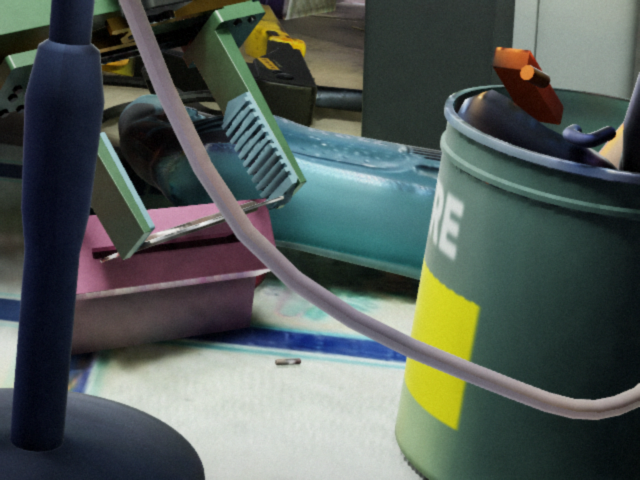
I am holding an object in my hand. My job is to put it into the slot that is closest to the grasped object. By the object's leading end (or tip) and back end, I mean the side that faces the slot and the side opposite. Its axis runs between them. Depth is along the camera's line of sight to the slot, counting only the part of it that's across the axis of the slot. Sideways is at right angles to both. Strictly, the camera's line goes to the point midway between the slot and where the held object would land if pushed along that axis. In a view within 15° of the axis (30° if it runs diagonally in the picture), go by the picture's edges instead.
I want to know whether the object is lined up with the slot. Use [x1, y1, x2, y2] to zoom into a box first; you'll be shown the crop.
[50, 70, 350, 370]
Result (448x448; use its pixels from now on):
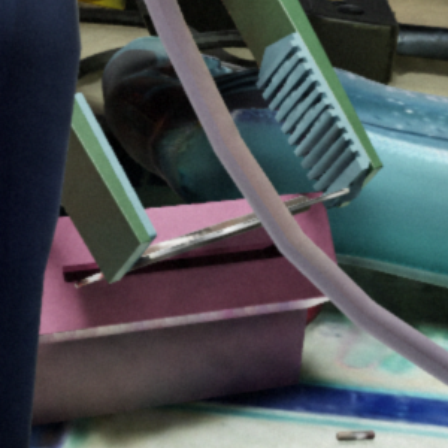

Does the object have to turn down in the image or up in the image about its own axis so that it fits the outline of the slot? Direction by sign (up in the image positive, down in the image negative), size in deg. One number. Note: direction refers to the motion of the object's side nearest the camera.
+10

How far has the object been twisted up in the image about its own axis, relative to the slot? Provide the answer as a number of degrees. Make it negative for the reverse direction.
-10

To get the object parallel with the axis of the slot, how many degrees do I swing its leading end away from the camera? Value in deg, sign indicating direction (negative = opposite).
0
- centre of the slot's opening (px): [177, 261]
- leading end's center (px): [177, 251]
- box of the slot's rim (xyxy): [62, 241, 285, 281]
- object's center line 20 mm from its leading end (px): [211, 237]
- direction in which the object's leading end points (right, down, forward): [-0.56, 0.20, 0.80]
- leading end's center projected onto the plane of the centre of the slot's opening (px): [175, 252]
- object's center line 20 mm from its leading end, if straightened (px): [211, 237]
